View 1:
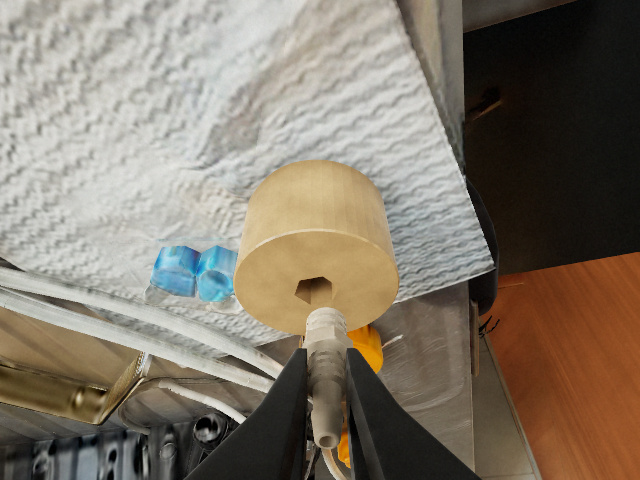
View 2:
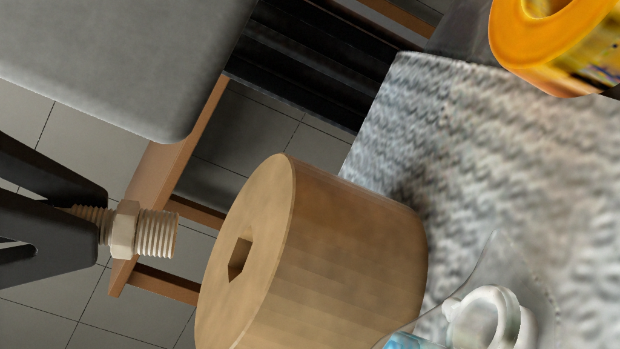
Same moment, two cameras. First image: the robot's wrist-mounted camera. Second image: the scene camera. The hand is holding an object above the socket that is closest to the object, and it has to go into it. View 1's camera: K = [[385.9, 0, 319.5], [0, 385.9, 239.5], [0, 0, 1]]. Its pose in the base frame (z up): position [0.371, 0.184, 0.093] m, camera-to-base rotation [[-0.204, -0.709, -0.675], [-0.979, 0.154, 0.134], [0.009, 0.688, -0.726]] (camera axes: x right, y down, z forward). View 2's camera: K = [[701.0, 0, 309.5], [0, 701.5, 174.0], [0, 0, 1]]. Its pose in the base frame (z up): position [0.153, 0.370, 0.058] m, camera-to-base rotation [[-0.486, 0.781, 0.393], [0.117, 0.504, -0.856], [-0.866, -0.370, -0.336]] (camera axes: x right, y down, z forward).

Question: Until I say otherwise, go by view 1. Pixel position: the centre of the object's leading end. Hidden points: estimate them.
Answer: (326, 322)
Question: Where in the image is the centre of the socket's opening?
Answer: (316, 291)
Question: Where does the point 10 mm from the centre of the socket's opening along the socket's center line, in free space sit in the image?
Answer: (316, 312)
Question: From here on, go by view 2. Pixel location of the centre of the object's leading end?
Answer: (176, 235)
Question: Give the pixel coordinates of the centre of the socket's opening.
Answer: (240, 253)
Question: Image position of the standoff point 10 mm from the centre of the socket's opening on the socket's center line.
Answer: (207, 242)
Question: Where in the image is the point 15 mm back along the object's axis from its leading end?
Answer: (122, 229)
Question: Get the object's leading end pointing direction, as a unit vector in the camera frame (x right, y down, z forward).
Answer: [0.98, 0.14, 0.16]
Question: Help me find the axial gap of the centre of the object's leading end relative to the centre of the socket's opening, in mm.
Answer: 17.8
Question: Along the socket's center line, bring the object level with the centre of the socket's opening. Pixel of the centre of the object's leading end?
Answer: (232, 256)
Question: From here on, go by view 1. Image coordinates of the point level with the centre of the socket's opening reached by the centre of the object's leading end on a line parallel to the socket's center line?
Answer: (325, 282)
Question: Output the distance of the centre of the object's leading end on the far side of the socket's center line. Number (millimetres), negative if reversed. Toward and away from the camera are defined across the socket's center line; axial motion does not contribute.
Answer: -5.3
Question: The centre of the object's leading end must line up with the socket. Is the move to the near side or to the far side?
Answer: Far side
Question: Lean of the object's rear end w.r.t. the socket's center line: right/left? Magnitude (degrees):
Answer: 1 deg left
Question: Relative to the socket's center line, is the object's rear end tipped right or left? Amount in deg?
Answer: 1 deg left
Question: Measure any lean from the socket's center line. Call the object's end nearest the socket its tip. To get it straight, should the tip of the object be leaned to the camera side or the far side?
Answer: Lean it 18° to the camera side.
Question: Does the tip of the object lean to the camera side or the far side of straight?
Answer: It leans to the far side, by 18°.
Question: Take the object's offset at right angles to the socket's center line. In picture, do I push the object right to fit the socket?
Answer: No
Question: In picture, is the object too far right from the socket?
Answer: Yes
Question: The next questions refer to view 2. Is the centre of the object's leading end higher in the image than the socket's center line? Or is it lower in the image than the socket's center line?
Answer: Lower
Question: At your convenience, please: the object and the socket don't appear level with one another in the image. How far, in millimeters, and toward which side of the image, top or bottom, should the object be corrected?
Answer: Toward the top, 1.4 mm
